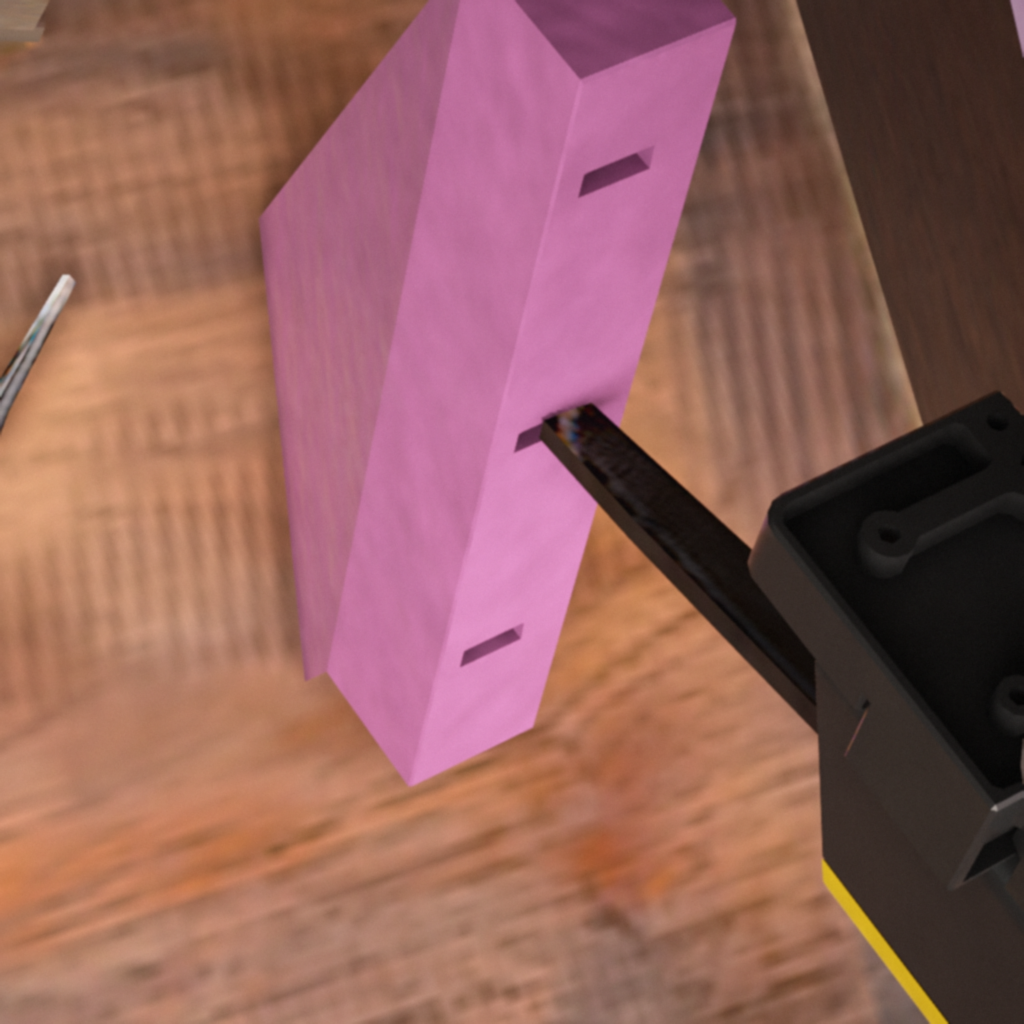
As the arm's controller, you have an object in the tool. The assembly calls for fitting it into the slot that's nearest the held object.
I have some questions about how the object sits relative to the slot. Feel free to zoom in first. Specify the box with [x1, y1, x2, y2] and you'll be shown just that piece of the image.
[420, 300, 760, 640]
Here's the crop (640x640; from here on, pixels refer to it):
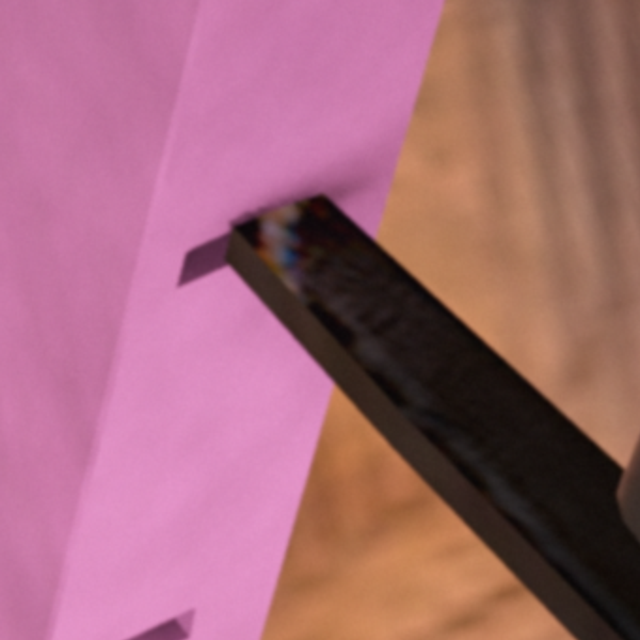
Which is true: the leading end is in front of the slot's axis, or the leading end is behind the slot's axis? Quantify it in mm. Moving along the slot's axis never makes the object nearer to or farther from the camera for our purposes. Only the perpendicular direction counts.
1 mm in front
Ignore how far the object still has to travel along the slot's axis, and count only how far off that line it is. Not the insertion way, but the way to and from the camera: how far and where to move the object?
1 mm farther from the camera
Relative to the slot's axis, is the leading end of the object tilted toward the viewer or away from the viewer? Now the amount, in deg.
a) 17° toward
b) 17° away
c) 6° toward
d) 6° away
d
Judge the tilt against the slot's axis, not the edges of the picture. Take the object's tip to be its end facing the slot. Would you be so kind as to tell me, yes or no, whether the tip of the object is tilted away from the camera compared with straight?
Yes
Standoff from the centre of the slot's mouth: 1 mm
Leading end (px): (273, 226)
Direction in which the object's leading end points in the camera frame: [-0.60, -0.62, 0.51]
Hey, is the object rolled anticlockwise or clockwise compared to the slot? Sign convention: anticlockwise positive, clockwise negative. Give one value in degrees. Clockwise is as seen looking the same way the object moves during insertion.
-8
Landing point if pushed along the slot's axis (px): (267, 218)
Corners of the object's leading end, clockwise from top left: (231, 226), (324, 191), (315, 226), (223, 261)
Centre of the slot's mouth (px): (243, 242)
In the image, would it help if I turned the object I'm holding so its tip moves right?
Yes
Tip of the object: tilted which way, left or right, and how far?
6° to the left
